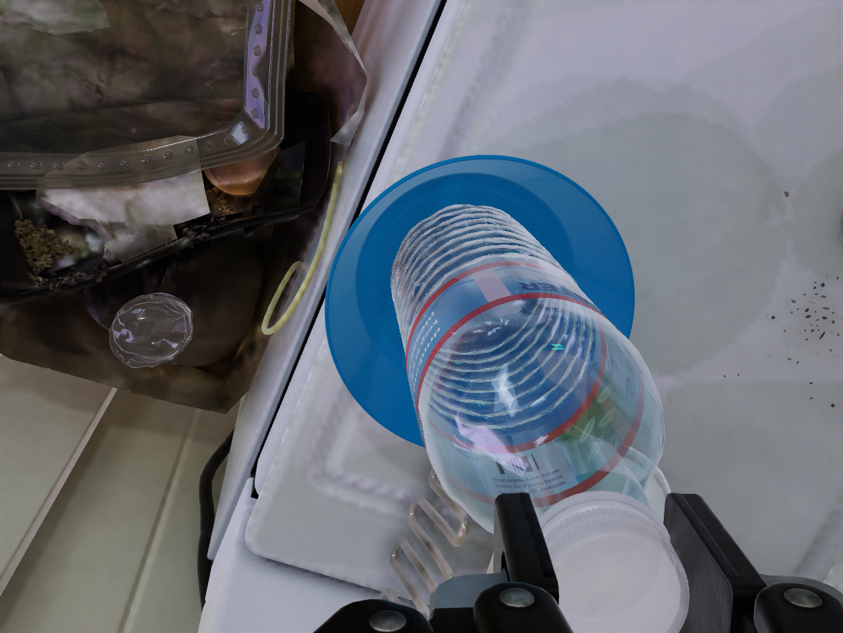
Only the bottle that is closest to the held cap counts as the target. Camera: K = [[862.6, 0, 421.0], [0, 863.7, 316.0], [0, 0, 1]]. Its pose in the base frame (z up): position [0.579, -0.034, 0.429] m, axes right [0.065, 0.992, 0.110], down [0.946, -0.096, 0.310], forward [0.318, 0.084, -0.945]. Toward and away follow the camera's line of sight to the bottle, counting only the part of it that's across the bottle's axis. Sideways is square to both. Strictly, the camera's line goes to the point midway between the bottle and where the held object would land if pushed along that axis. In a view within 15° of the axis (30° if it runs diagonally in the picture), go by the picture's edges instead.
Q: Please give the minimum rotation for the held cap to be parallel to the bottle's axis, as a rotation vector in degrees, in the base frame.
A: [-7, 6, 0]

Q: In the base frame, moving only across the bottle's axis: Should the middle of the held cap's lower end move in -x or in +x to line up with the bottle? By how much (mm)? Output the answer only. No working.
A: +x, 4.4 mm

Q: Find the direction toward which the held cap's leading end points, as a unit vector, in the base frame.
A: [0.11, 0.11, -0.99]

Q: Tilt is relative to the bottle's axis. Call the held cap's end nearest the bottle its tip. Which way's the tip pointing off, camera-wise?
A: Away from the camera.

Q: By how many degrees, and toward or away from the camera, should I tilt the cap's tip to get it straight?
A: 8.6 degrees, toward the camera.

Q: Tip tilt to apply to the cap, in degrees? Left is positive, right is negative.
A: +3.3°

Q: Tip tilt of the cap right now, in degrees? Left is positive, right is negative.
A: -3.3°

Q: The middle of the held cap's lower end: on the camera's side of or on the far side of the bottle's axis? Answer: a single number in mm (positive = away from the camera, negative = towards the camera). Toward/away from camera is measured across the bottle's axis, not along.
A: -6.4

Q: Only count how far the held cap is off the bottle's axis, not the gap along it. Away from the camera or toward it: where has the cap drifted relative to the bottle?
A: Toward it

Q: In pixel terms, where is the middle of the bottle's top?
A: (596, 522)

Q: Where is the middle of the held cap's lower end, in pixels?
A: (597, 560)

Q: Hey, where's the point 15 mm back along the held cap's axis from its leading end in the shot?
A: (613, 603)

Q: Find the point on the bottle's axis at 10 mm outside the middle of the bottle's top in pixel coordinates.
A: (611, 548)

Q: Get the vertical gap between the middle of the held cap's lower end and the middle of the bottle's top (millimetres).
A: 19.4 mm

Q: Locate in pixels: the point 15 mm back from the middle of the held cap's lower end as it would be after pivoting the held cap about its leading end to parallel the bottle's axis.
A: (623, 611)

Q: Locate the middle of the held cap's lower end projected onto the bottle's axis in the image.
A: (626, 576)

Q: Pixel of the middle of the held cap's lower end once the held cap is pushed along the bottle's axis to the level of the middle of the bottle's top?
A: (569, 507)

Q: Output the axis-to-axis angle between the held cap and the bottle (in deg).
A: 9.2°
